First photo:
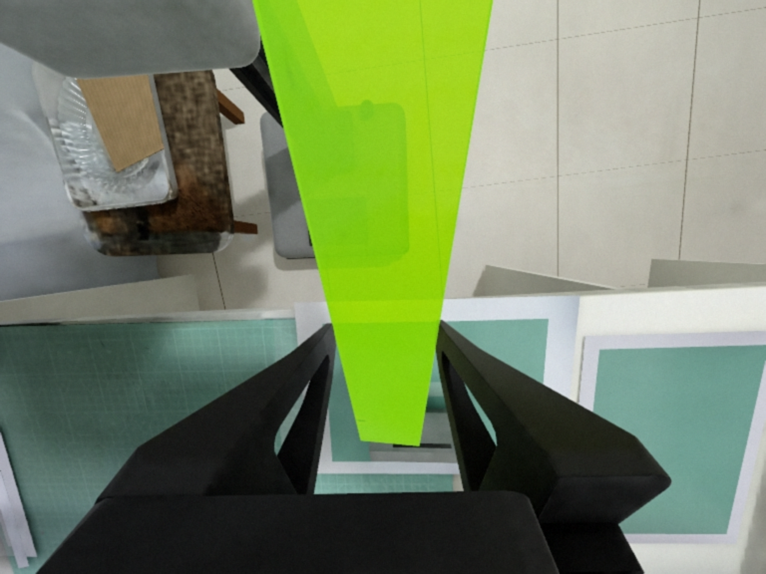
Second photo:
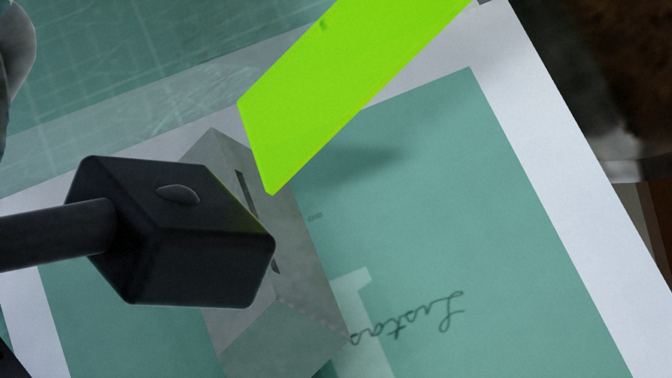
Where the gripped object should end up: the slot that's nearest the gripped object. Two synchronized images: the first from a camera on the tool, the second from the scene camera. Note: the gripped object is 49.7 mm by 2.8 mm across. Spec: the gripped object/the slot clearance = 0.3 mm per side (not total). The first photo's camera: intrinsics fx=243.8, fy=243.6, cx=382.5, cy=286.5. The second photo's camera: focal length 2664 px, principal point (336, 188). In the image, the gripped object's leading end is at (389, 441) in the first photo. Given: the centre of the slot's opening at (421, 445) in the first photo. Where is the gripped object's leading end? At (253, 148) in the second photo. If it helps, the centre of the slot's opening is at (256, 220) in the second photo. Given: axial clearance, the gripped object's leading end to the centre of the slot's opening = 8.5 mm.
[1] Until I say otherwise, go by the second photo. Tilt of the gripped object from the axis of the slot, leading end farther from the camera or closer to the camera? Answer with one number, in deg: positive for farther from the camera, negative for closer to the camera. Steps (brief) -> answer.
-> If it were straight, the gripped object would be seen about 70° from end-on
It's seen about 70° from end-on
Its rear end leans 70 - 70 = 0°
=> 0
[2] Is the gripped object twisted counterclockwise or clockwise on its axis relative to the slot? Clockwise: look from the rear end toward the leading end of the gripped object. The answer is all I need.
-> Clockwise
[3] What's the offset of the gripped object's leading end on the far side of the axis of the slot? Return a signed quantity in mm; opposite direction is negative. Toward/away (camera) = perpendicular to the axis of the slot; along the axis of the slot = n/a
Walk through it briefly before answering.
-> The second photo: leading end at (253, 148), slot at (256, 220)
The first photo: leading end at (389, 441), slot at (421, 445)
Let g be the gap along the axis, d the offset away from the second photo's camera, and s the offset to the right in the second photo
s ≈ -17.0 mm
In the second photo it looks 15.7 mm out along the axis: 0.93 g + 0.36 d = 15.7
In the first photo it looks -26.2 mm across the axis (right is positive): -0.94 d + 0.35 s = -26.2
Solving: g = 8.5 mm, d = 21.5 mm
=> 21.5
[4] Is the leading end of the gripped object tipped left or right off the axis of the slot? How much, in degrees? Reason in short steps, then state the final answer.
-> Leading end at (253, 148)
50 mm back along its center line: (358, 43)
If it were straight, that would be at (357, 42)
The difference has a component of 2.0 px right
At about 3.16 px/mm, that's 2.0 / 3.16 = 0.6 mm
Its rear end leans asin(0.6 / 50) = 1° that way, so its leading end points left
=> 1° left
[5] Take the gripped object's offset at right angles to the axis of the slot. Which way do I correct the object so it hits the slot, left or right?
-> right
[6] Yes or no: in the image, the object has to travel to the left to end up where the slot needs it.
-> No
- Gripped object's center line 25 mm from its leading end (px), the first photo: (389, 429)
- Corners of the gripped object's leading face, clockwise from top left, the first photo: (361, 437), (418, 442), (418, 446), (361, 440)
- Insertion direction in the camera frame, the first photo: [0.04, 0.76, 0.64]
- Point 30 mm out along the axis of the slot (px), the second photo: (320, 157)
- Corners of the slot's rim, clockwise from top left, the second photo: (234, 168), (241, 172), (280, 274), (272, 270)
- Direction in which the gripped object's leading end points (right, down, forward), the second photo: [-0.68, 0.66, 0.32]
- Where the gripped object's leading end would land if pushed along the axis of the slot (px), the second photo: (235, 166)
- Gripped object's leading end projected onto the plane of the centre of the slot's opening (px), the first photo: (389, 445)
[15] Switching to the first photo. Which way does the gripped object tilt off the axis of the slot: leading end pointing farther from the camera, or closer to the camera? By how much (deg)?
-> 1° closer
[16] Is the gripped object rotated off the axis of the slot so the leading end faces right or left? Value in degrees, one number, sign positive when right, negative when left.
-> 0
